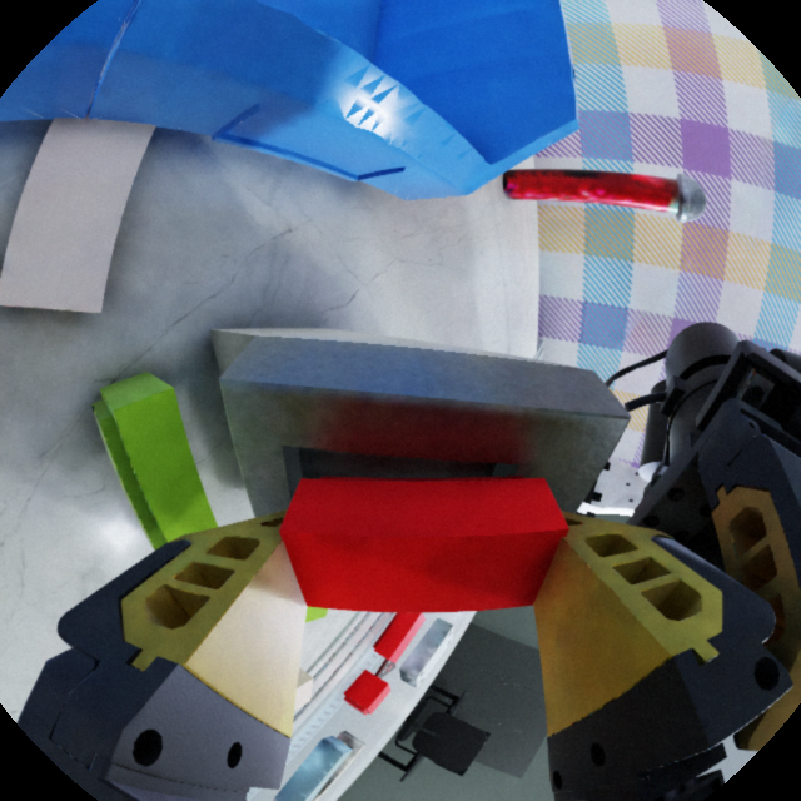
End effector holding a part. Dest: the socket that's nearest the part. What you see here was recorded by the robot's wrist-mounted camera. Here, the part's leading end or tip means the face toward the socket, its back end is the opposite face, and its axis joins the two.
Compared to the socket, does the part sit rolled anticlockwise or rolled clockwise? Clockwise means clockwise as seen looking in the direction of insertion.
Anticlockwise
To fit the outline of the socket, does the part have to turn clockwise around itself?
Yes
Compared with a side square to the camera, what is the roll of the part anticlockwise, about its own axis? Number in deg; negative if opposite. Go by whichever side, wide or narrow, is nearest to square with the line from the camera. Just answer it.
-2.7
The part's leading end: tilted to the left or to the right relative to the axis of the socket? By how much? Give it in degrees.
Right, 0.7°
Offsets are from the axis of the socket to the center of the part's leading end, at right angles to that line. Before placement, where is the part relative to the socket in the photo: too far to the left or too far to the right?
It's too far to the right.
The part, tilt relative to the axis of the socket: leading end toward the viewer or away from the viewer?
Away
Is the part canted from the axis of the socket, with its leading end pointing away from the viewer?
Yes
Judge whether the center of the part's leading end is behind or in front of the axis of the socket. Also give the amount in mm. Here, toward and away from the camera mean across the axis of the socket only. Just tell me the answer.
Behind, 3 mm
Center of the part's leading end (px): [422, 513]
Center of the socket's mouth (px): [397, 497]
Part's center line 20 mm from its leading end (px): [423, 567]
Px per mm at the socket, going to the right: 3.5
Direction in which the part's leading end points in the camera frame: [0.03, -0.42, 0.91]
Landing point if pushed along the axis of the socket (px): [421, 502]
